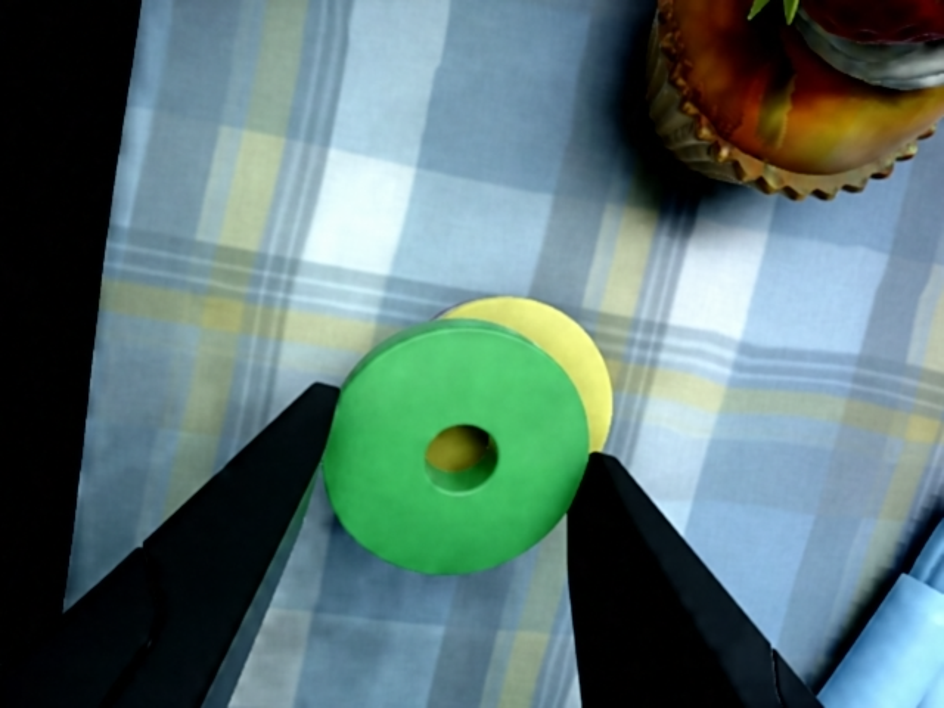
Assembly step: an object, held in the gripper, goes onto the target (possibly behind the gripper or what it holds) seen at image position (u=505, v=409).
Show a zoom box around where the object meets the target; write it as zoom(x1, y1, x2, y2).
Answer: zoom(110, 148, 670, 708)
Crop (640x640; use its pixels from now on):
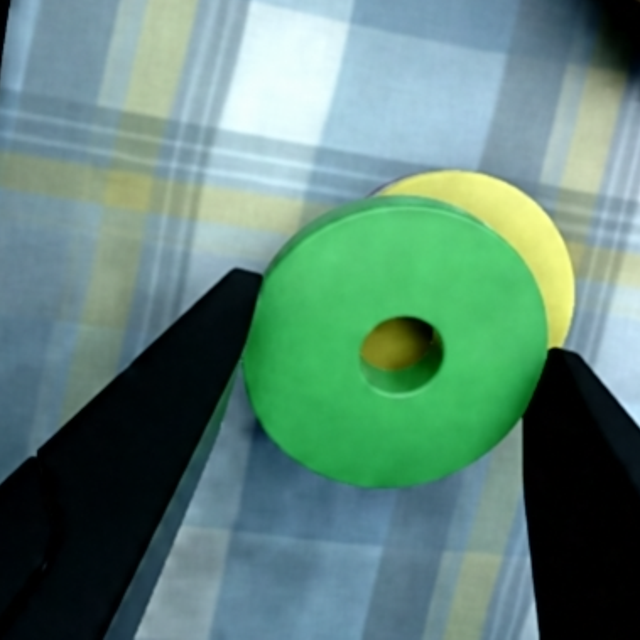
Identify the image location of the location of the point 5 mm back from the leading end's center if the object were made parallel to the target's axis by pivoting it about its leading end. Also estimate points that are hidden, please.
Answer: [397, 342]
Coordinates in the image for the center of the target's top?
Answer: [452, 298]
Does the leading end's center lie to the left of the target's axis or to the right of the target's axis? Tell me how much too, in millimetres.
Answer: Left, 10.8 mm
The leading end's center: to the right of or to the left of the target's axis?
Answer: Left
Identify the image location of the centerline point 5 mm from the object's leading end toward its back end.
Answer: [399, 347]
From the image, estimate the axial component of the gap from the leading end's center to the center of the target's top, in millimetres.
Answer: 10.1 mm
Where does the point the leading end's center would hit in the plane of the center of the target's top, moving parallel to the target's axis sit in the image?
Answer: [390, 318]
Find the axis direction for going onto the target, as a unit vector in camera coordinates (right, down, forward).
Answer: [-0.11, -0.10, 0.99]
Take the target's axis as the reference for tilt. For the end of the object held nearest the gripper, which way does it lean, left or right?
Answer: right
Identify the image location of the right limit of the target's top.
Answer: [576, 295]
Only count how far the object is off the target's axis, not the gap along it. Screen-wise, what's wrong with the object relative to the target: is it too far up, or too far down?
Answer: It's too far down on the screen.
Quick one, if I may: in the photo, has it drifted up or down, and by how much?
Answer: Down, 3.2 mm
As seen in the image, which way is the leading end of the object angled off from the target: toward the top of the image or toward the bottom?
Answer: top
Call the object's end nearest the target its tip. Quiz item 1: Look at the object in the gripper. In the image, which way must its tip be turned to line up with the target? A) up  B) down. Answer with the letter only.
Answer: B
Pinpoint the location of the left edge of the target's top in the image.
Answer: [322, 301]
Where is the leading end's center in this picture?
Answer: [394, 333]
